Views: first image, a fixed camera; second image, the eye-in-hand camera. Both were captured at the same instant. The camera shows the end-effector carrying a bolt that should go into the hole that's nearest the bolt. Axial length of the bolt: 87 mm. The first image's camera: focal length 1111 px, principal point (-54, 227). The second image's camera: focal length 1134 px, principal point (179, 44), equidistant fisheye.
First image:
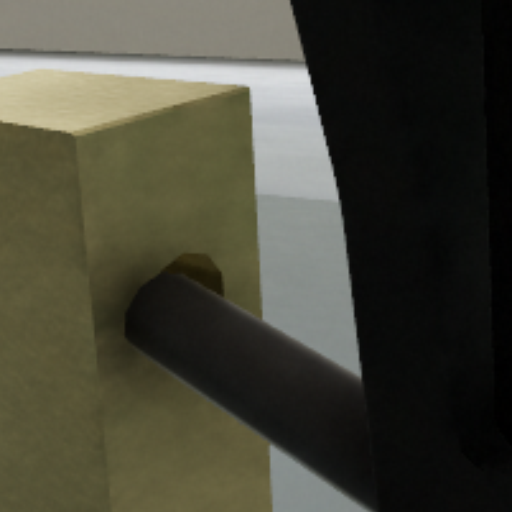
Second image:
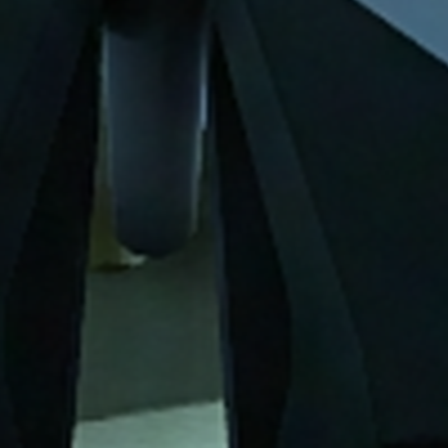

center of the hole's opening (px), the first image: (187, 301)
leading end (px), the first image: (158, 312)
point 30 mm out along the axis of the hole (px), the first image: (386, 365)
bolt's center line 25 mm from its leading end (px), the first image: (314, 410)
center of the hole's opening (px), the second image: (107, 228)
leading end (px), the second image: (153, 223)
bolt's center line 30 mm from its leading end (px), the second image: (153, 72)
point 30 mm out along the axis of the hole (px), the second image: (100, 125)
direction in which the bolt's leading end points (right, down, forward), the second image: [-0.02, 0.68, 0.74]
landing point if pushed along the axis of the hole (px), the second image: (153, 227)
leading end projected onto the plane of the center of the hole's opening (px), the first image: (150, 309)
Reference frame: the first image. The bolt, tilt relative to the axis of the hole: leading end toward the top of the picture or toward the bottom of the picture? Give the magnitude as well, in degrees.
up, 10.5 degrees
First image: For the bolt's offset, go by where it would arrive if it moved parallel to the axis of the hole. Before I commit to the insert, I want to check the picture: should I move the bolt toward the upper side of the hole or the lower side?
Move it toward the upper side in the picture.
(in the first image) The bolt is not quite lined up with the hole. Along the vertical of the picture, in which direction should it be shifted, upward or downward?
Upward
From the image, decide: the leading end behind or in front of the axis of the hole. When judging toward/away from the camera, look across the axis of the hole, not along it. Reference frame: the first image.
in front
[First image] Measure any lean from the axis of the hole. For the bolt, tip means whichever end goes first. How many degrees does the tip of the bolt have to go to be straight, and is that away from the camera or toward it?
4.8°, away from the camera
